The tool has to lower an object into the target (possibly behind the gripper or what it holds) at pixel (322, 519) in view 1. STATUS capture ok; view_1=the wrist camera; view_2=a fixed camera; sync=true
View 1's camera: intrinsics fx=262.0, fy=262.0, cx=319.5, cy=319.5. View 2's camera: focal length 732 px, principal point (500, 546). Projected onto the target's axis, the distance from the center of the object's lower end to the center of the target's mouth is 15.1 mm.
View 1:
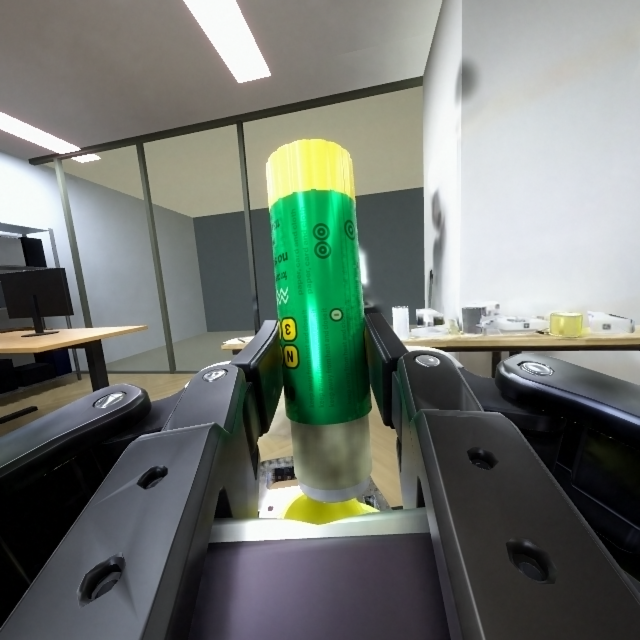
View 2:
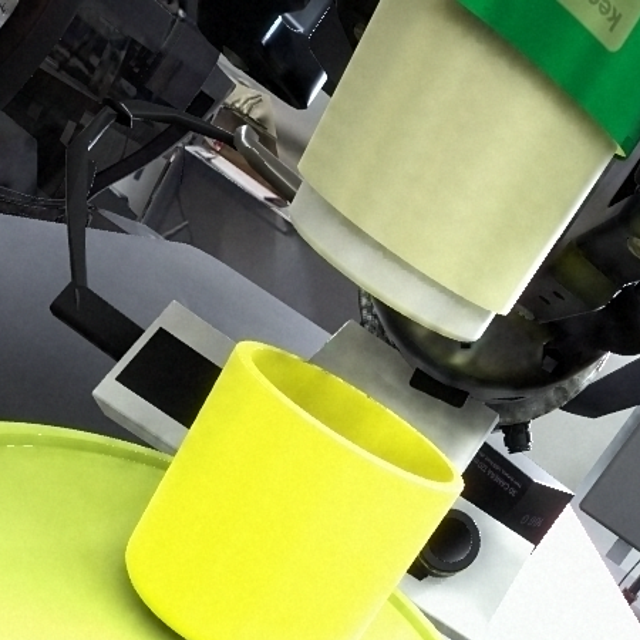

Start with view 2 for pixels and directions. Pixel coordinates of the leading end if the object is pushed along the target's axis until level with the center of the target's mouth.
(319, 390)
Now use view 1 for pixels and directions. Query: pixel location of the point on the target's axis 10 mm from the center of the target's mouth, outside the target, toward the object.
(320, 494)
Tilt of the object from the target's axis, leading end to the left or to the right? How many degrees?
right, 1 degree
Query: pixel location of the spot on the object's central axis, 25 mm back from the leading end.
(328, 407)
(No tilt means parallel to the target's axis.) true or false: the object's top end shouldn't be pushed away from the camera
true
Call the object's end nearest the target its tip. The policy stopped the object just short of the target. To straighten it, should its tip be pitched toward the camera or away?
Its tip should be pitched away from the camera.
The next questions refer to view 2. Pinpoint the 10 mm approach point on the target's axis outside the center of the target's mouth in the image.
(402, 344)
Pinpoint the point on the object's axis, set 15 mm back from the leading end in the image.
(458, 157)
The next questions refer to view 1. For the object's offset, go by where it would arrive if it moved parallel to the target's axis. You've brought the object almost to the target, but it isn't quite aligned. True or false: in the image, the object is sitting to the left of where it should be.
False
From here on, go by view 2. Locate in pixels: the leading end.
(386, 279)
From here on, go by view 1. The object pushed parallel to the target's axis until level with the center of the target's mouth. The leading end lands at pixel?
(336, 518)
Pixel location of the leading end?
(334, 479)
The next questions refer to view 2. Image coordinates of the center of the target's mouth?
(357, 415)
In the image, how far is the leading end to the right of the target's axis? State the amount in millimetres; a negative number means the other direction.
-5.2
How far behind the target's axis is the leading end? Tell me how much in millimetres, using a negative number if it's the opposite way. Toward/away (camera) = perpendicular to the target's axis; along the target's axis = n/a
+0.7
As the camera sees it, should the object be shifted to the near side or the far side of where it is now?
the near side
